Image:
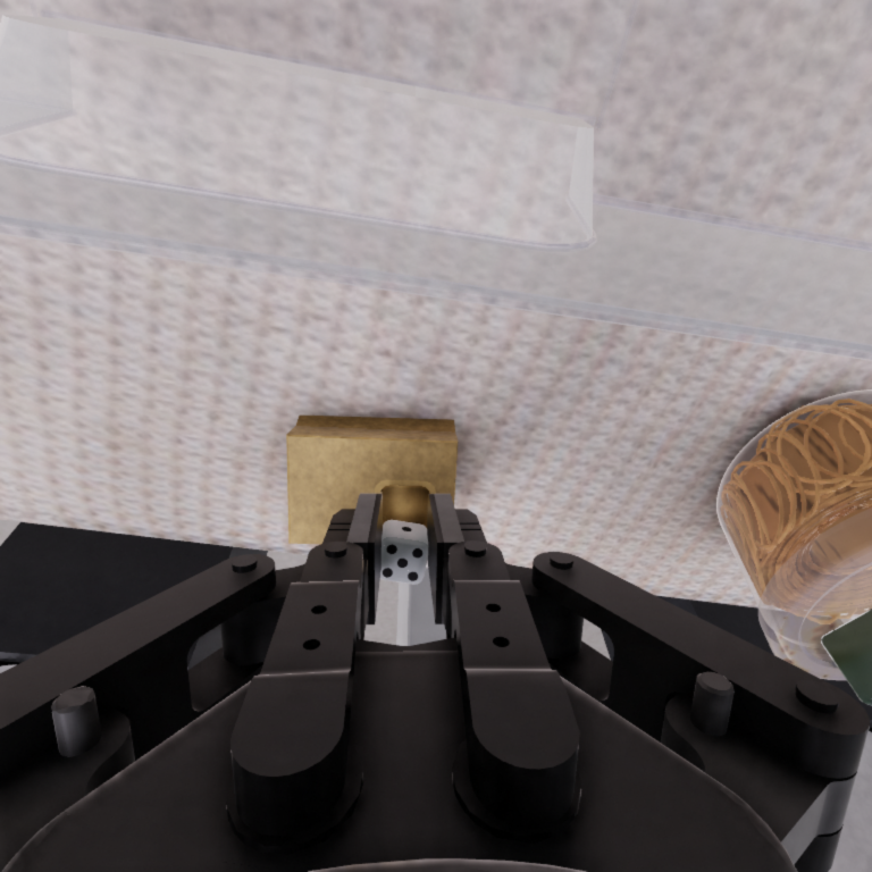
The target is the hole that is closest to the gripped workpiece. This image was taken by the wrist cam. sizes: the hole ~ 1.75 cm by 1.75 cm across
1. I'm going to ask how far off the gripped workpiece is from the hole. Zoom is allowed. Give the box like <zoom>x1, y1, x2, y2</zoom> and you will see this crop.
<zoom>350, 460, 490, 600</zoom>
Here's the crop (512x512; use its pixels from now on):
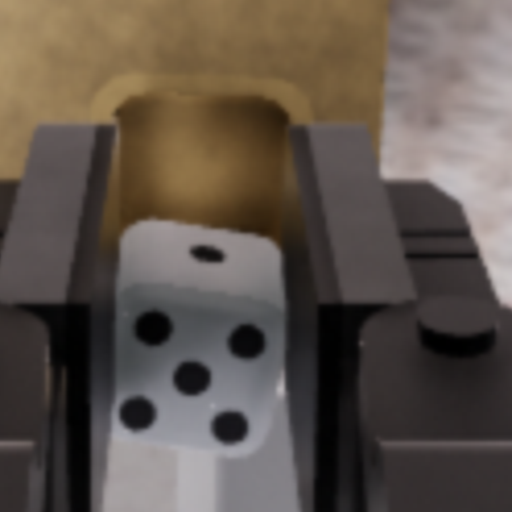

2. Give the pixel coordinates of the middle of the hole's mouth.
(200, 180)

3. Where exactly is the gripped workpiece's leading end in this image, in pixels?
(192, 295)

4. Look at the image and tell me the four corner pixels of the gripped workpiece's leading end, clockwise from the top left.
(126, 208), (286, 233), (257, 380), (99, 356)

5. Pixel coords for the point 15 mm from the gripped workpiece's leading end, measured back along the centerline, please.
(191, 376)

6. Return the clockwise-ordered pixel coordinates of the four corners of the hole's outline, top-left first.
(112, 91), (294, 97), (286, 267), (108, 261)

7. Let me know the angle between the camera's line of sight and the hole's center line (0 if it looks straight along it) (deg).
22°

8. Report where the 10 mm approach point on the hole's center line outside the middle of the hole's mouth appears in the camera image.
(197, 222)

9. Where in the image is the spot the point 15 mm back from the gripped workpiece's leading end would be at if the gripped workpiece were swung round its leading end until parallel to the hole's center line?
(186, 375)

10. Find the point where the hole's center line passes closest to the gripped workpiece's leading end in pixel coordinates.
(196, 238)

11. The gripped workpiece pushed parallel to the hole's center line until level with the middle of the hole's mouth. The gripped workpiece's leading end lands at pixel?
(197, 233)

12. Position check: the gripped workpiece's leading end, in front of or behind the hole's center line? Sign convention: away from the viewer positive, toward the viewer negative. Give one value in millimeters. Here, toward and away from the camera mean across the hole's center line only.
6

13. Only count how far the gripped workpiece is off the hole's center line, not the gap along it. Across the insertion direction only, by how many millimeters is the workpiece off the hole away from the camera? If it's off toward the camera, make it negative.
+6 mm

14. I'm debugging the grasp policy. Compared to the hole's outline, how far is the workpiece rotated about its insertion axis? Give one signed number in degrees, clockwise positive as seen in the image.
8°

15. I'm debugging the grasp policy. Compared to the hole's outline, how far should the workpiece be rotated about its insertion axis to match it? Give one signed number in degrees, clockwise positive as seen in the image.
-8°

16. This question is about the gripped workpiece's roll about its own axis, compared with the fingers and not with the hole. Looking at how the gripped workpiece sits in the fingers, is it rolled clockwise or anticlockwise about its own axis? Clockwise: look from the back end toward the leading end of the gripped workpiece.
Clockwise
